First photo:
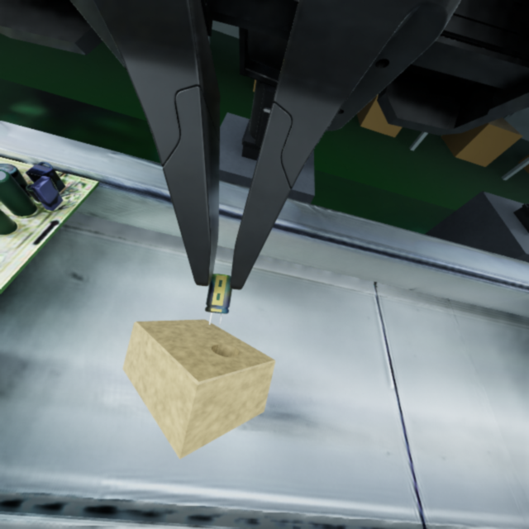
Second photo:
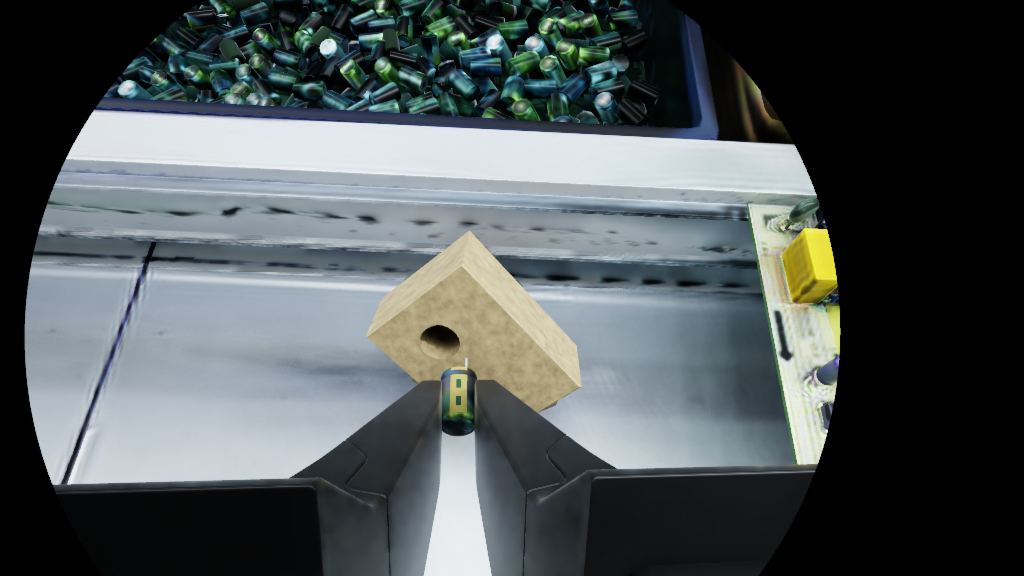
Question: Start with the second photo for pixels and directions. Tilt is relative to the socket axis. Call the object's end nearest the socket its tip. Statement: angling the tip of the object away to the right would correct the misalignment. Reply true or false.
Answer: true

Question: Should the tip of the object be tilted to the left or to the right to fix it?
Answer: The tip should be tilted to the right.

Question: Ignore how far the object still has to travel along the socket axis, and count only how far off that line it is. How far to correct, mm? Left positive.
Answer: 6 mm

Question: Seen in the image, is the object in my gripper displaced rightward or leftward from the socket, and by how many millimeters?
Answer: Rightward, 6 mm

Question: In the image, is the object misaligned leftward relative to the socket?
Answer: No

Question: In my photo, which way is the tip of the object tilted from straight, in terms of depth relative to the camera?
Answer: Toward the camera

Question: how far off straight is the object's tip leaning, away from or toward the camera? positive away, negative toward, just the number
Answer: -10°
